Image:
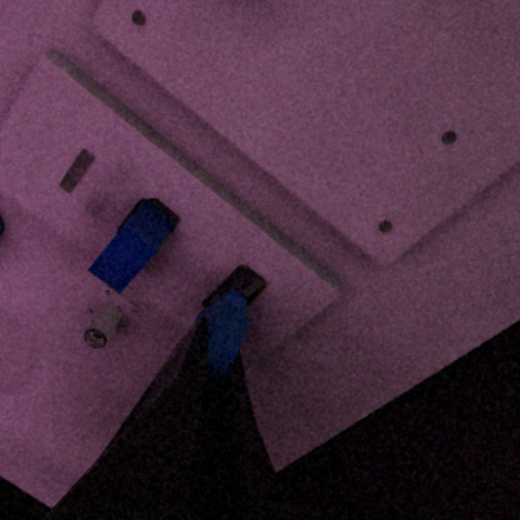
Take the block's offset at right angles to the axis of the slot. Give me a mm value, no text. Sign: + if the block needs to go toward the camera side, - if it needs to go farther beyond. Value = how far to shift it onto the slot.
2
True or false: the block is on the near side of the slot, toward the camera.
False
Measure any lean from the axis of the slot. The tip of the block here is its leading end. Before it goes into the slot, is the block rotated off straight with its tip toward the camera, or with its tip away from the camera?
It's rotated with its tip toward the camera.
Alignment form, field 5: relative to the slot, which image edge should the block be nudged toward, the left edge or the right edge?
Right edge
